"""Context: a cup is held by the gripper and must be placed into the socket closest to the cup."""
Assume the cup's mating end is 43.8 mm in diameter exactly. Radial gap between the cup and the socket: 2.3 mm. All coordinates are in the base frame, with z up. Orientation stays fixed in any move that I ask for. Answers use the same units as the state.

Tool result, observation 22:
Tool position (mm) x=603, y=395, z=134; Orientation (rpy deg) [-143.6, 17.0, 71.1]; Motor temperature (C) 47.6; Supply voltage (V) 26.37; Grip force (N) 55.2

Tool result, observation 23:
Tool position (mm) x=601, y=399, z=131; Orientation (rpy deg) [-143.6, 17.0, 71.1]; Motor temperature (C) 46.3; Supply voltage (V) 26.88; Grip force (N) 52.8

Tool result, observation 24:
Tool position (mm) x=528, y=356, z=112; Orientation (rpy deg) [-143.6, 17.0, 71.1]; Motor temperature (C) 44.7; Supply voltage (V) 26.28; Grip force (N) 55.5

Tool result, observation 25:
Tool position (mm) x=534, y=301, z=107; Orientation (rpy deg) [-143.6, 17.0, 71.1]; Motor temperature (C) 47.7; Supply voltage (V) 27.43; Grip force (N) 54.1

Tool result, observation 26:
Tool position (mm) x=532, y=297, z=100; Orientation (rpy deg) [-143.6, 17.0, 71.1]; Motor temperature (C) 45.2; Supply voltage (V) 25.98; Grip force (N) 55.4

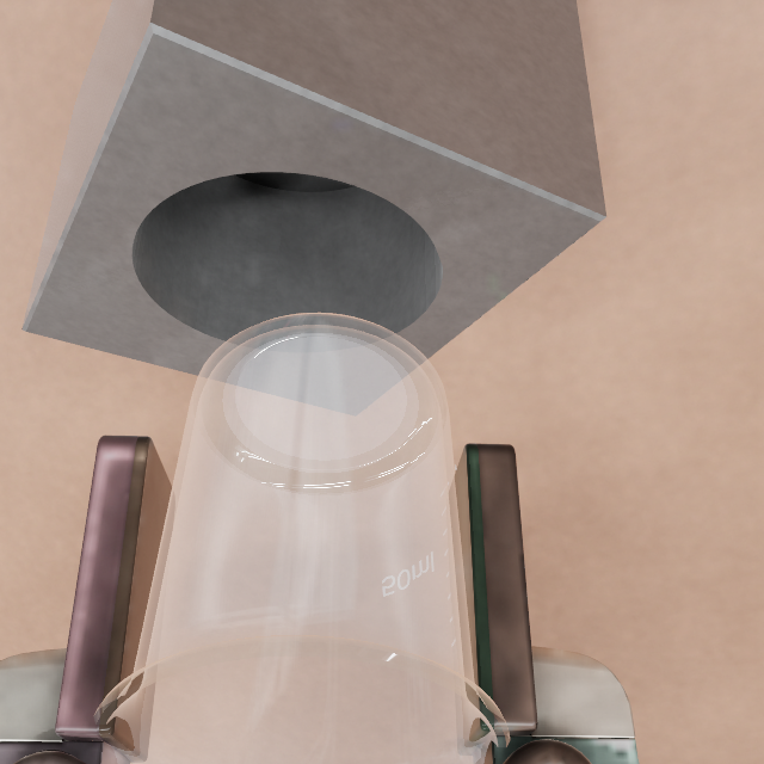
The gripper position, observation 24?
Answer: x=528, y=356, z=112
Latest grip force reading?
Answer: 55.4 N
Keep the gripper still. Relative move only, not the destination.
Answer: x=0, y=0, z=0
